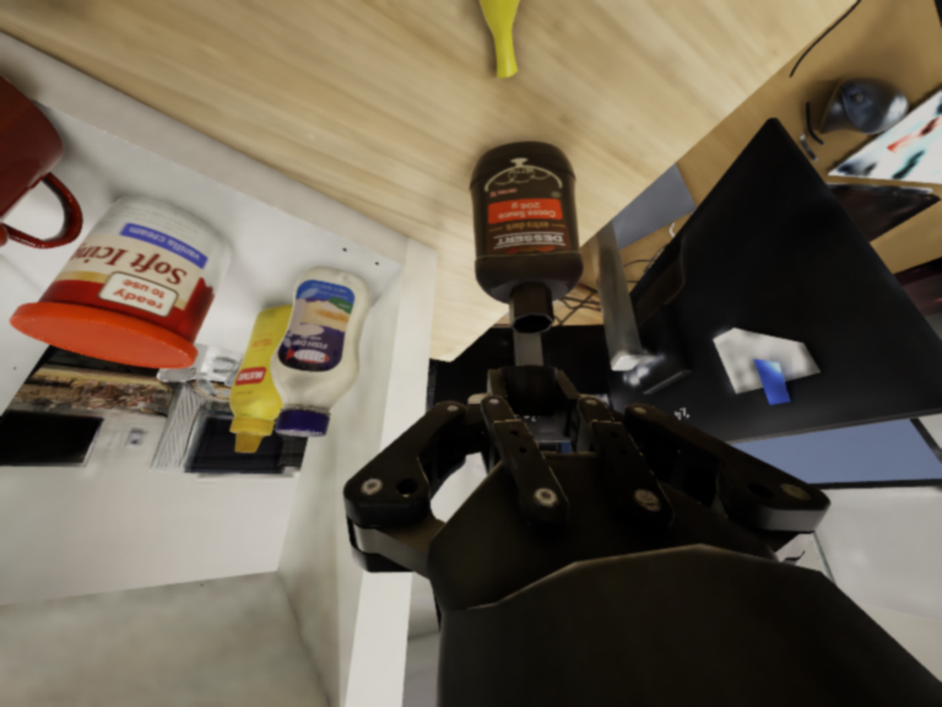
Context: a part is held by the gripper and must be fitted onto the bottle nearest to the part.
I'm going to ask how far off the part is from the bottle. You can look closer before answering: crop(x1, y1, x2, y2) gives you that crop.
crop(420, 310, 570, 460)
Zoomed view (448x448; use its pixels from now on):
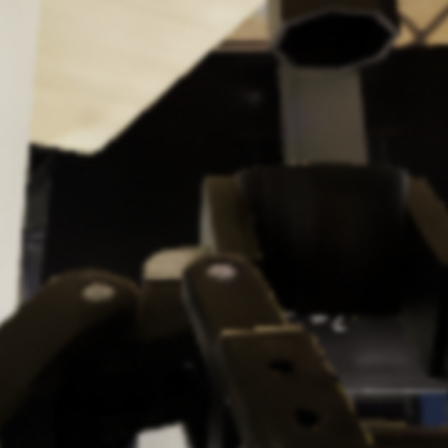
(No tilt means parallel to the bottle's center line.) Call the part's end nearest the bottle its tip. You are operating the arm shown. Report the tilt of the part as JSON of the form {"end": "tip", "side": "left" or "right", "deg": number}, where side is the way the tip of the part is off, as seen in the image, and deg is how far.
{"end": "tip", "side": "right", "deg": 2}
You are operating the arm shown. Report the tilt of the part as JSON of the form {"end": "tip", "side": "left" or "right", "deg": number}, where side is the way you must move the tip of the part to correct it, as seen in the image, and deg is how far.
{"end": "tip", "side": "left", "deg": 2}
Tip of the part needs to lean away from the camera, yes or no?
Yes
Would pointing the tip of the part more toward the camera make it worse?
Yes
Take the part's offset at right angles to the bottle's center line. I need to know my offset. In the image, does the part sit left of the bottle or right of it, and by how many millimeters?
Left of it, 4.6 mm
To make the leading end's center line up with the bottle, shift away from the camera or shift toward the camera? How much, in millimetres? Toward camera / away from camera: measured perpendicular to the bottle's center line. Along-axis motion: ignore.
Toward, 0.3 mm
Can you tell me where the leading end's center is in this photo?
(319, 173)
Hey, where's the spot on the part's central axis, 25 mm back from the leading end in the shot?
(322, 308)
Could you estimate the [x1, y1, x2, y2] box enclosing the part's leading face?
[236, 162, 406, 183]
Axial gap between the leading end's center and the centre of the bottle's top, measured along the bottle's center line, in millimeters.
28.1 mm
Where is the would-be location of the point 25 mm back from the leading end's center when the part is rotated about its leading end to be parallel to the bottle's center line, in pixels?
(327, 304)
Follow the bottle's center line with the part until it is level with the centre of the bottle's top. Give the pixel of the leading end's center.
(311, 44)
